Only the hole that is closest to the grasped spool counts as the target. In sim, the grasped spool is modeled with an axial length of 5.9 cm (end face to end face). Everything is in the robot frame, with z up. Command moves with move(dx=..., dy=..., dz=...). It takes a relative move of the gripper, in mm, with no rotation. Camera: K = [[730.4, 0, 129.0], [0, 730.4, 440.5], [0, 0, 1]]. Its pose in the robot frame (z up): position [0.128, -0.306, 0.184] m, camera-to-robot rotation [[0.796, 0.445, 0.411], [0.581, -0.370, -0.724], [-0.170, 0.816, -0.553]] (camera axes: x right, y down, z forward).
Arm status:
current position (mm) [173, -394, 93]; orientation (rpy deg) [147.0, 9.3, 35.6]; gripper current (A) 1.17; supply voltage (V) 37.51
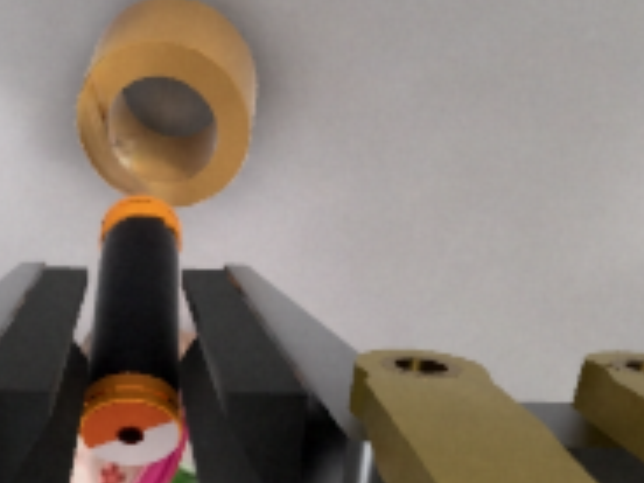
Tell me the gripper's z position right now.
93
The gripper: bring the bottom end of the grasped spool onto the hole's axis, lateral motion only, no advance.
move(dx=-1, dy=0, dz=0)
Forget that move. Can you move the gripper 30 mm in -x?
move(dx=-30, dy=0, dz=0)
